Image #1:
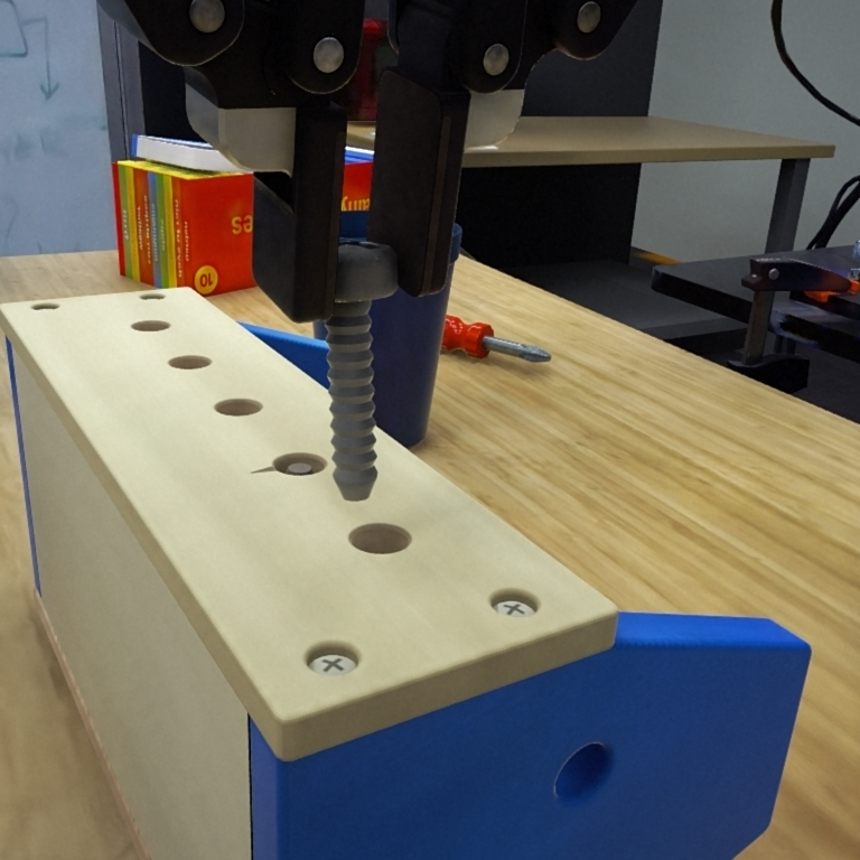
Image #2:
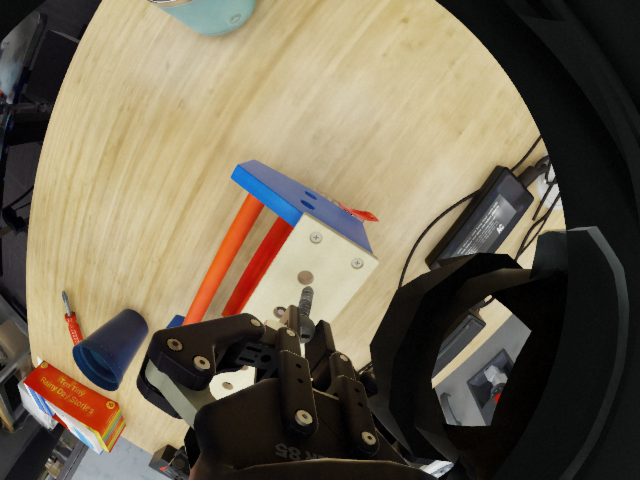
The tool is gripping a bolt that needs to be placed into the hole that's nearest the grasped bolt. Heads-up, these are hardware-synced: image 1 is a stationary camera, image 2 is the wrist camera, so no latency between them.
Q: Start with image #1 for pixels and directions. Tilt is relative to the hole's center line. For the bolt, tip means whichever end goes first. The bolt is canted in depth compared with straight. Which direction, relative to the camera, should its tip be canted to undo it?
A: Away from the camera

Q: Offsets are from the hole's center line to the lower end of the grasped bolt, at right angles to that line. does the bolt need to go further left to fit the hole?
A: no

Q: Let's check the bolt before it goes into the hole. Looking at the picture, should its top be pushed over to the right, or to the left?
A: Right

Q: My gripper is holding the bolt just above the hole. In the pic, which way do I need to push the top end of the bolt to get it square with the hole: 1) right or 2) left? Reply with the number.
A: 1

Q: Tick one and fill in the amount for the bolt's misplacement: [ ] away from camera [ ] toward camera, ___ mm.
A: Toward camera, 0.8 mm

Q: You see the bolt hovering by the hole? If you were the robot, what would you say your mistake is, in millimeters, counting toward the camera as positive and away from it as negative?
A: +0.8 mm

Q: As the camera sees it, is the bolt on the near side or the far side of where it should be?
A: the near side
